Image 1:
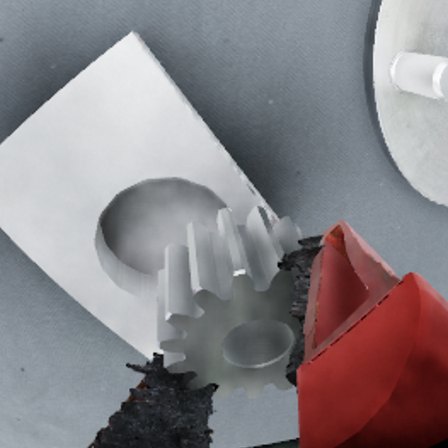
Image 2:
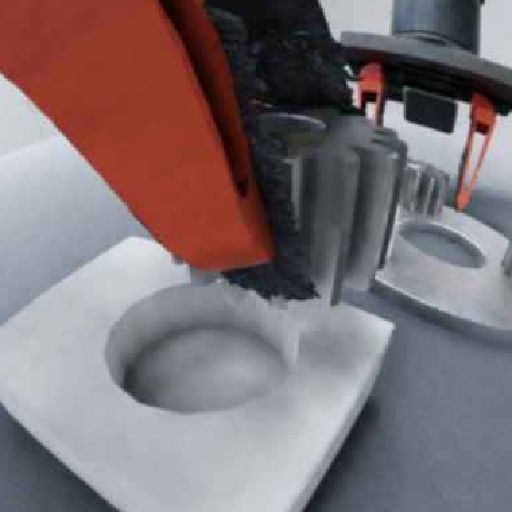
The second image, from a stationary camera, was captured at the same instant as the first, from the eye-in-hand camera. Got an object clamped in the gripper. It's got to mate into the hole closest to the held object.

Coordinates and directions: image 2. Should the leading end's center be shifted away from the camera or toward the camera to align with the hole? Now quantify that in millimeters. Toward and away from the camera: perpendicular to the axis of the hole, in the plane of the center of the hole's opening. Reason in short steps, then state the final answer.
Image 2: leading end at (278, 243), hole at (200, 334)
Image 1: leading end at (239, 275), hole at (167, 245)
Let g be the gap along the axis, d the offset away from image 2's camera, and s the offset to the right in image 2
s ≈ 16.9 mm
In image 2 it looks 16.9 mm out along the axis: 0.76 g + 0.65 d - 0.09 s = 16.9
In image 1 it looks 9.9 mm out along the axis: 0.5 g - 0.81 d + 0.31 s = 9.9
Solving: g = 19.1 mm, d = 6.0 mm
Final answer: Toward, 6.0 mm
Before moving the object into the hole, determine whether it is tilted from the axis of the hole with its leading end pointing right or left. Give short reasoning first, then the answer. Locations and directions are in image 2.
Leading end at (278, 243)
20 mm back along its center line: (277, 149)
If it were straight, that would be at (280, 147)
The difference has a component of 3.8 px left
At about 5.81 px/mm, that's 3.8 / 5.81 = 0.7 mm
Its rear end leans asin(0.7 / 20) = 2° that way, so its leading end points right
Final answer: Right
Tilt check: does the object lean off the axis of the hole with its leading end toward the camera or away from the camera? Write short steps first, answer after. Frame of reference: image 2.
Leading end at (278, 243)
20 mm back along its center line: (277, 149)
If it were straight, that would be at (280, 147)
The difference has a component of 2.1 px toward the camera
At about 1.36 px/mm, that's 2.1 / 1.36 = 1.5 mm
Its rear end leans asin(1.5 / 20) = 4° that way, so its leading end points away from the camera
Final answer: Away
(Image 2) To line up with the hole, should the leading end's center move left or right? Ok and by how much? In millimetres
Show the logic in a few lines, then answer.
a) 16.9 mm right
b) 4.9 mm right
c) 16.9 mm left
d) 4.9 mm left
Leading end at (278, 243), hole at (200, 334)
Gap along the axis ≈ 19.1 mm
Pushed straight in, it lands at (274, 316)
Its miss has a component of 74.8 px right
Scale that way ≈ 4.43 px/mm
Offset = 74.8 / 4.43 = 16.9 mm
Final answer: c
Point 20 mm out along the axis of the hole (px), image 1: (171, 283)
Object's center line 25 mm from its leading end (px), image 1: (257, 344)
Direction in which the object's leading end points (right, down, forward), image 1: [-0.17, -0.33, 0.93]
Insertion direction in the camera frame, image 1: [-0.23, -0.27, 0.94]
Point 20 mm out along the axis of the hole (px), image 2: (190, 255)
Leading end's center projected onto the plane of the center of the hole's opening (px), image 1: (226, 240)
